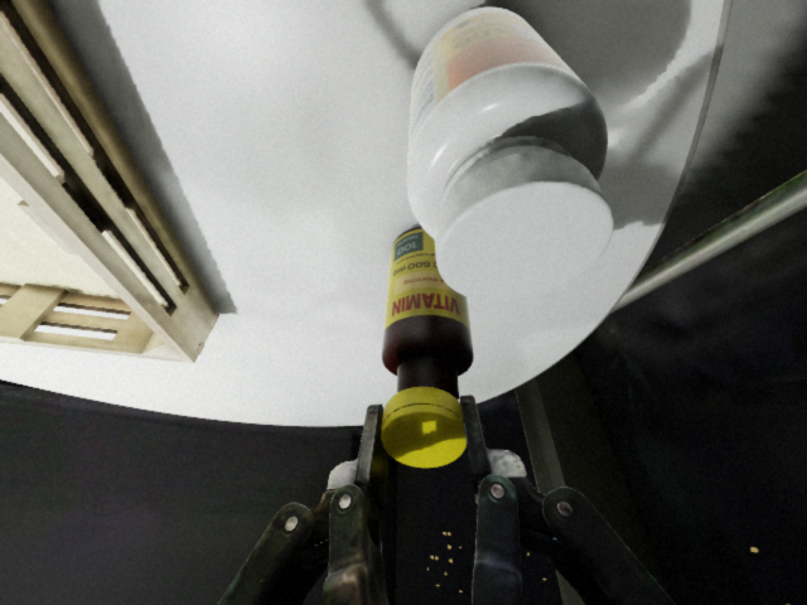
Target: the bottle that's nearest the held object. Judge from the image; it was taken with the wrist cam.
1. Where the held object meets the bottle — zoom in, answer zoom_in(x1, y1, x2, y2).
zoom_in(360, 340, 500, 480)
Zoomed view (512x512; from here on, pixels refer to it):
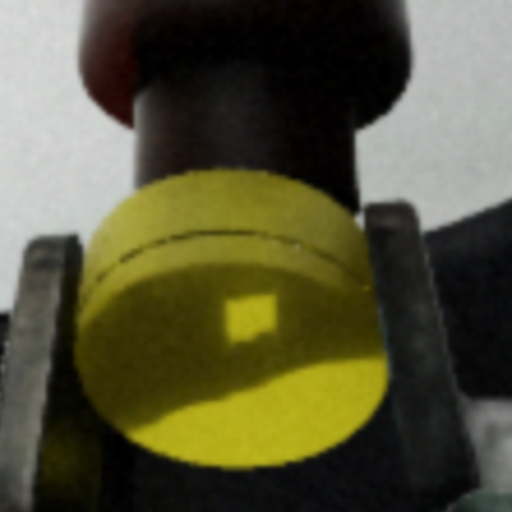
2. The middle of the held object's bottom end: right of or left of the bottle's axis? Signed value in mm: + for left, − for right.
2
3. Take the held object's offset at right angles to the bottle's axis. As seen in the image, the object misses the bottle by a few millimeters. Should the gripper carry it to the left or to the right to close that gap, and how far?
To the right, 2 mm
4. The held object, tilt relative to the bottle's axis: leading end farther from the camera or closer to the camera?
Farther
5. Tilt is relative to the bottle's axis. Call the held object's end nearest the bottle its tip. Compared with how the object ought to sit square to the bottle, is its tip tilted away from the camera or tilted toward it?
Away from the camera
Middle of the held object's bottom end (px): (230, 278)
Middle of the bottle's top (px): (244, 209)
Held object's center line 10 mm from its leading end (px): (231, 342)
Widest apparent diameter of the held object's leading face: 296 px
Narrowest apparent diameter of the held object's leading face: 207 px
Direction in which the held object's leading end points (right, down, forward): [0.06, -0.47, 0.88]
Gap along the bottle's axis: 9 mm
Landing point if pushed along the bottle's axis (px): (230, 210)
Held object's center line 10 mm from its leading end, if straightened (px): (230, 358)
